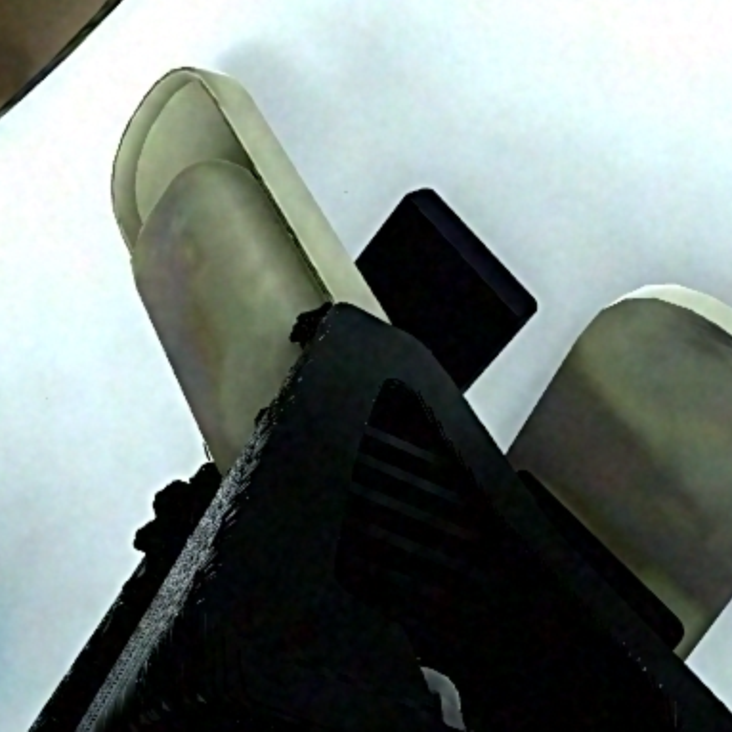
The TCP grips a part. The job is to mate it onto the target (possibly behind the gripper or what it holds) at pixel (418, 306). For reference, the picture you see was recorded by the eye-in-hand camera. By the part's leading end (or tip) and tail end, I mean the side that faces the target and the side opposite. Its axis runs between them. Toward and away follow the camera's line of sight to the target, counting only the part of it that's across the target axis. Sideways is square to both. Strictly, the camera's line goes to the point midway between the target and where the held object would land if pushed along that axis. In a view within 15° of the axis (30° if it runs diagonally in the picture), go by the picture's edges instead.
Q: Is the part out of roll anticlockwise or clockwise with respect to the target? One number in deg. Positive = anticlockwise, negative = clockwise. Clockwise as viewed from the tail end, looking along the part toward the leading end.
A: +1.3

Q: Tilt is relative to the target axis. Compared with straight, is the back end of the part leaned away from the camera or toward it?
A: Away from the camera

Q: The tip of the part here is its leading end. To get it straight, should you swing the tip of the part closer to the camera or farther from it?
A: farther

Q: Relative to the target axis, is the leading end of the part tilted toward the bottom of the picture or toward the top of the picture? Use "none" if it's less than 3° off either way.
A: Down

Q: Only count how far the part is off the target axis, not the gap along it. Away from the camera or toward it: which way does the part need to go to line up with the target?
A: toward

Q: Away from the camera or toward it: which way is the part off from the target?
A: away
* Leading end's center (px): (305, 356)
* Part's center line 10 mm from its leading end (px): (253, 359)
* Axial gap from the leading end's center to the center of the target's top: 20.2 mm
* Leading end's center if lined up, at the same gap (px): (344, 341)
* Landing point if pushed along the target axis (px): (380, 320)
